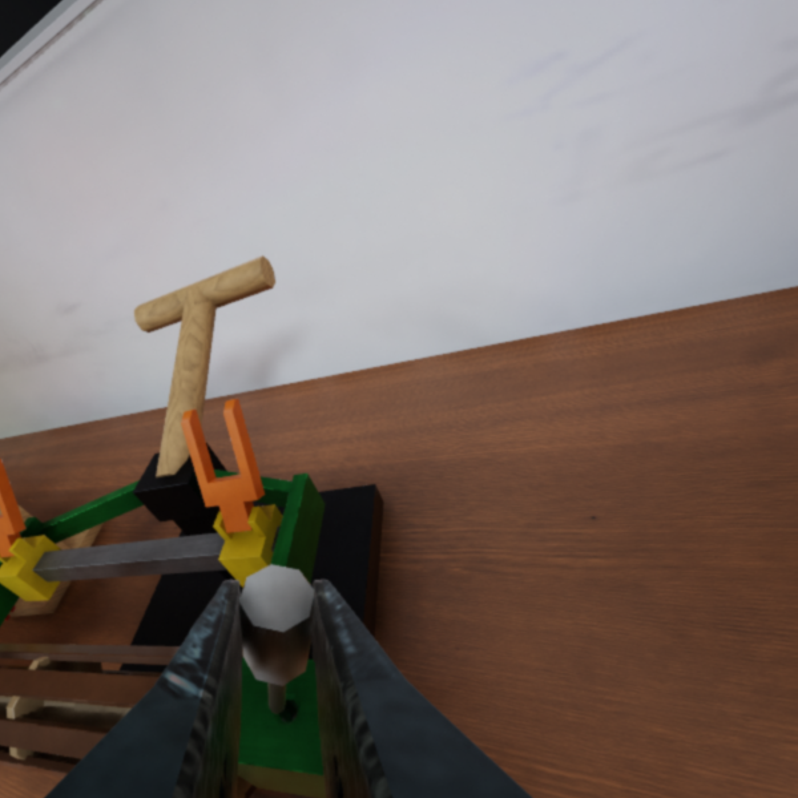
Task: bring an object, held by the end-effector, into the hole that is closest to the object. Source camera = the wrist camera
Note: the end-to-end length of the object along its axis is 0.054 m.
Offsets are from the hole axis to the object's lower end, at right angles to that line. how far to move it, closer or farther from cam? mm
farther, 2.0 mm
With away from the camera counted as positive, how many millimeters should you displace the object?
2.0 mm
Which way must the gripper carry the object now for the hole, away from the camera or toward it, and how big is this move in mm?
Away from the camera, 2.0 mm.
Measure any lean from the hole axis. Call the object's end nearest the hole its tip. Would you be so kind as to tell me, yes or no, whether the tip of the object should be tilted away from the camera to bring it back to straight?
No
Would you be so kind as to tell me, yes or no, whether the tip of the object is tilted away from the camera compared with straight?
Yes
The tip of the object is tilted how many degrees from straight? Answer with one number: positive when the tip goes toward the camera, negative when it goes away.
-19°
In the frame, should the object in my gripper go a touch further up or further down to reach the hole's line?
up
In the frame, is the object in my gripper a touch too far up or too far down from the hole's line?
down
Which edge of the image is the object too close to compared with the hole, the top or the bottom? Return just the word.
bottom
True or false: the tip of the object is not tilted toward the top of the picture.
True
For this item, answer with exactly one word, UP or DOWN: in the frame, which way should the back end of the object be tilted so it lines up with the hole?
DOWN
